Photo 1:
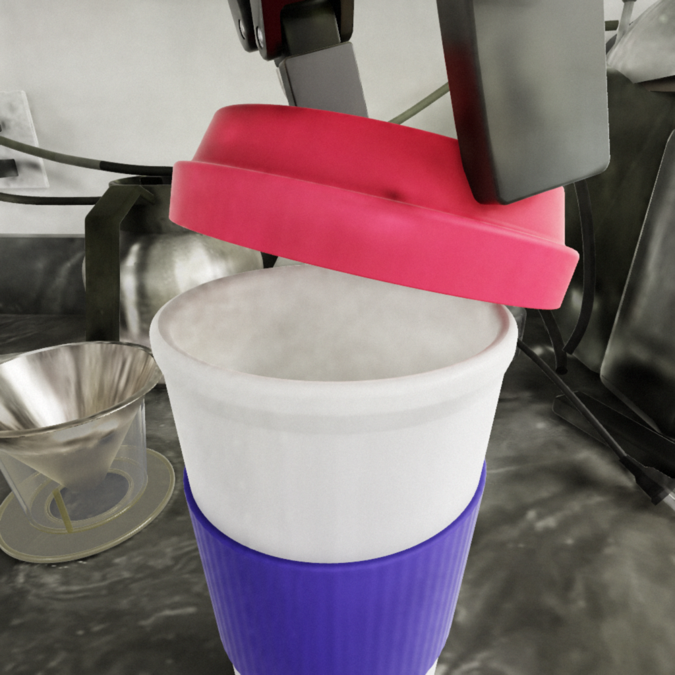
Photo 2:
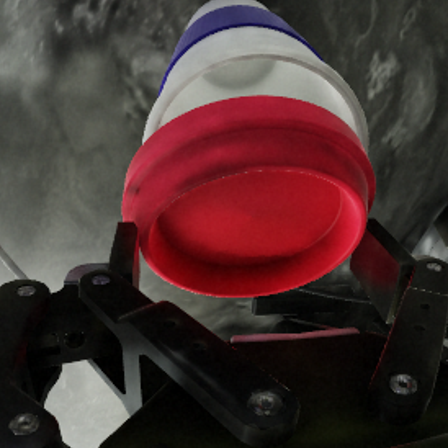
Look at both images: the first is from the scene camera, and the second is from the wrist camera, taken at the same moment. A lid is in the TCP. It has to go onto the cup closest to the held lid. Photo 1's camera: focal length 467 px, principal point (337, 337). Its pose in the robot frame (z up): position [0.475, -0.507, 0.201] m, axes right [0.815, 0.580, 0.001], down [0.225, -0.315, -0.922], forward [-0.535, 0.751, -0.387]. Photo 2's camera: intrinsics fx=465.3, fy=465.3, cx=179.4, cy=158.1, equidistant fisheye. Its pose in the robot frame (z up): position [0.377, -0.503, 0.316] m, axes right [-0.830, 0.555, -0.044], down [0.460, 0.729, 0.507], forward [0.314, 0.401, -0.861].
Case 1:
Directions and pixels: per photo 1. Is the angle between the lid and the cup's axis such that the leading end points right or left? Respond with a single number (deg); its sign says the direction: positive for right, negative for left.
-12
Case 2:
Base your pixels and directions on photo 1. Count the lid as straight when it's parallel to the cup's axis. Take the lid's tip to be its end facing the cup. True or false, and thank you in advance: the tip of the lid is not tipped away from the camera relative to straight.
True
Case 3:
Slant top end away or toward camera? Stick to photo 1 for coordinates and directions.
toward
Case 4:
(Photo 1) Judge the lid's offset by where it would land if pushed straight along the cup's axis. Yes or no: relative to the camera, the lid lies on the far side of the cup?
No
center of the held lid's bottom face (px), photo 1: (364, 257)
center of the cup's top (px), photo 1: (333, 304)
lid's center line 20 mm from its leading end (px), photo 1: (383, 172)
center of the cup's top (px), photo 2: (258, 161)
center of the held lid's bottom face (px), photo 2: (248, 192)
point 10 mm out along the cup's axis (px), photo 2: (260, 175)
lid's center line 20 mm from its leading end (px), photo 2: (254, 237)
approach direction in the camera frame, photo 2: [0.04, -0.51, 0.86]
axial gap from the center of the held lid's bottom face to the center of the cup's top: 12.6 mm
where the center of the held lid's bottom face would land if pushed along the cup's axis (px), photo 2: (245, 174)
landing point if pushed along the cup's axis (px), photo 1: (363, 306)
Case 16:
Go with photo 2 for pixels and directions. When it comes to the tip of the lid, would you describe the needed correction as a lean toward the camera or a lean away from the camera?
Away
